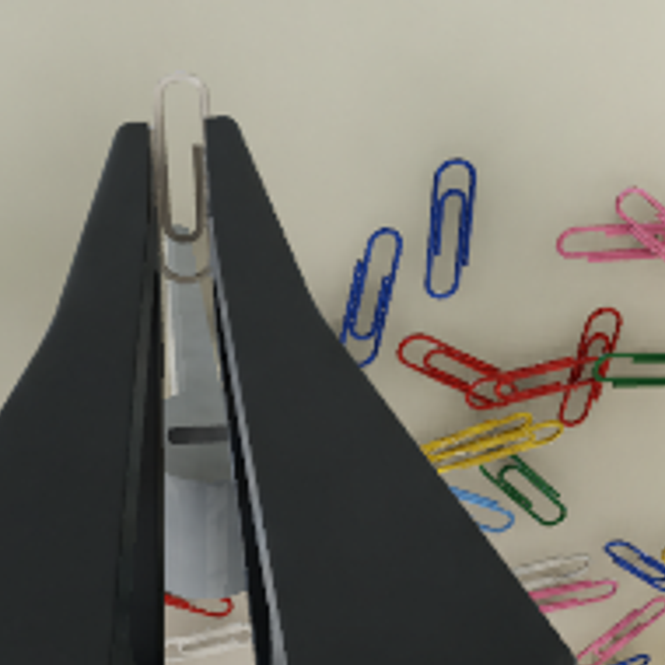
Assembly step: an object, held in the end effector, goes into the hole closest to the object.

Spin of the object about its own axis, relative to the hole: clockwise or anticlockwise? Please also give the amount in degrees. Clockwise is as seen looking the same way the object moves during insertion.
clockwise, 4°
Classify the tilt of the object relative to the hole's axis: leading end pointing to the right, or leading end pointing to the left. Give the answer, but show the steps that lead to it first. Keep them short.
Leading end at [188, 283]
20 mm back along its center line: [177, 132]
If it were straight, that would be at [187, 132]
The difference has a component of 9.5 px to the left
At about 8.96 px/mm, that's 9.5 / 8.96 = 1.1 mm
Its tail end leans asin(1.1 / 20) = 3° that way, so its leading end points to the right
So: right
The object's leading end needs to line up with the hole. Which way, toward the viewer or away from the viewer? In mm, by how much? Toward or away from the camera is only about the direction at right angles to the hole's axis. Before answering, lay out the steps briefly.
Leading end at [188, 283], hole at [205, 434]
Gap along the axis ≈ 23.2 mm
Pushed straight in, it lands at [189, 435]
Its miss has a component of 1.2 px toward the viewer
Scale that way ≈ 4.88 px/mm
Offset = 1.2 / 4.88 = 0.2 mm
So: away, 0.2 mm
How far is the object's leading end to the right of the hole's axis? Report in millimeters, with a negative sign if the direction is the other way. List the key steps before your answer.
Leading end at [188, 283], hole at [205, 434]
Gap along the axis ≈ 23.2 mm
Pushed straight in, it lands at [189, 435]
Its miss has a component of 16.3 px to the left
Scale that way ≈ 7.77 px/mm
Offset = 16.3 / 7.77 = 2.1 mm
So: -2.1
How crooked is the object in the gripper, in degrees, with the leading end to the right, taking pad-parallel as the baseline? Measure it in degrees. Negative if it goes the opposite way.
0
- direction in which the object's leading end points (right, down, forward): [0.04, 0.88, 0.47]
